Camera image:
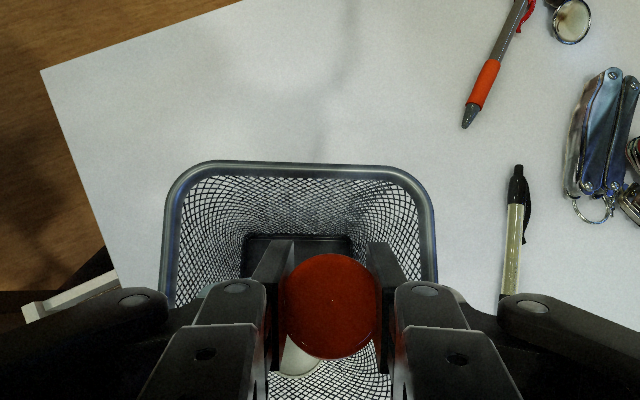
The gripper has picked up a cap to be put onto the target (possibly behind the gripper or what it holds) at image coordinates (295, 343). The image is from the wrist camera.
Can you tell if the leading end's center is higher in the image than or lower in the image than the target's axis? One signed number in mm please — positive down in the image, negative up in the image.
-11.9
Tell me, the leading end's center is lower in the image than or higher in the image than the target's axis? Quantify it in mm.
11.9 mm higher
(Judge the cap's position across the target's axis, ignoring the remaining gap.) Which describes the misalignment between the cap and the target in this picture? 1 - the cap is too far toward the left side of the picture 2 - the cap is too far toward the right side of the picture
2
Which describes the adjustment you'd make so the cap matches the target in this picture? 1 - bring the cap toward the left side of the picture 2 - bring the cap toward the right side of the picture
1
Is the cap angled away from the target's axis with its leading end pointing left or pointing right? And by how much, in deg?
5.5° right
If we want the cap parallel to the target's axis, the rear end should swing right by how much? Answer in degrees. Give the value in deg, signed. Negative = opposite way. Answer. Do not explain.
+5.5
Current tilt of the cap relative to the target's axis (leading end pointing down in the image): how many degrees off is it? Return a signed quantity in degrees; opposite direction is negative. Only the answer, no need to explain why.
+11.5
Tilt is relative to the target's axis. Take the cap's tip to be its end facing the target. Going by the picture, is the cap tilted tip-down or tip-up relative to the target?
tip-down
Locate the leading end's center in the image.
[330, 314]
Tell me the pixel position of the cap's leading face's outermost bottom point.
[330, 361]
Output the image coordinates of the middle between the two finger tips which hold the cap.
[330, 272]
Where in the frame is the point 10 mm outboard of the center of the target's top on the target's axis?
[295, 348]
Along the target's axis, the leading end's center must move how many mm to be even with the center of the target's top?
Unclear when looking along the axis: roughly 13 to 29 mm. A side view would settle it.
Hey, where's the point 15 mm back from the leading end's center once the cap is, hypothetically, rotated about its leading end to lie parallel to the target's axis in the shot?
[336, 319]
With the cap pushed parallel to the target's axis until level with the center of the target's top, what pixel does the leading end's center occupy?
[324, 309]
